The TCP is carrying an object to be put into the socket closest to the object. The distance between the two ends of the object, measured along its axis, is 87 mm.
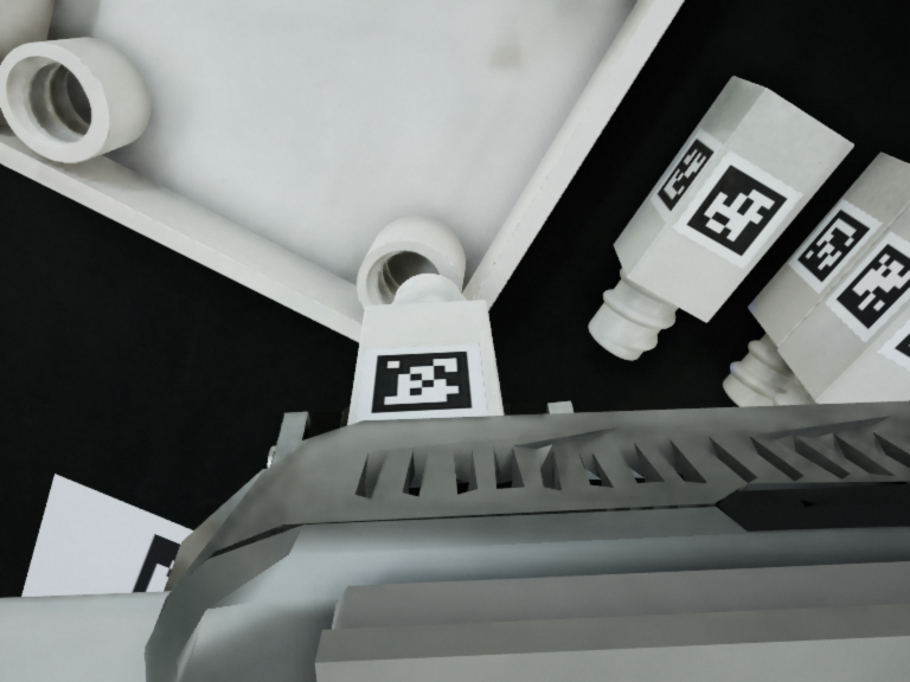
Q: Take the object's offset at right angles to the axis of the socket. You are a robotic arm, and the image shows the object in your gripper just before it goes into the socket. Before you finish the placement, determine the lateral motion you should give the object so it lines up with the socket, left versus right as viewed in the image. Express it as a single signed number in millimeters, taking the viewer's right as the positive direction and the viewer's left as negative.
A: -7.9 mm

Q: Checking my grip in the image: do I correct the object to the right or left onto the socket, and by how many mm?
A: Left, 7.9 mm

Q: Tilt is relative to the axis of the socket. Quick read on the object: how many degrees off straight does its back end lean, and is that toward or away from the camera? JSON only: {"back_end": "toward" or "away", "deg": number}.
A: {"back_end": "away", "deg": 3.8}

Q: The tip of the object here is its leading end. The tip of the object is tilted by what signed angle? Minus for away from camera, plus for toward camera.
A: +3.8°

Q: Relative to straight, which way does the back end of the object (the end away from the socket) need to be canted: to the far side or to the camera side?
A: Camera side

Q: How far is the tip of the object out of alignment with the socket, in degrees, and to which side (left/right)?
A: 7.9 degrees, left

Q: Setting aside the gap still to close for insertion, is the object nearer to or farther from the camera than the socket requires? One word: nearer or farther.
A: nearer
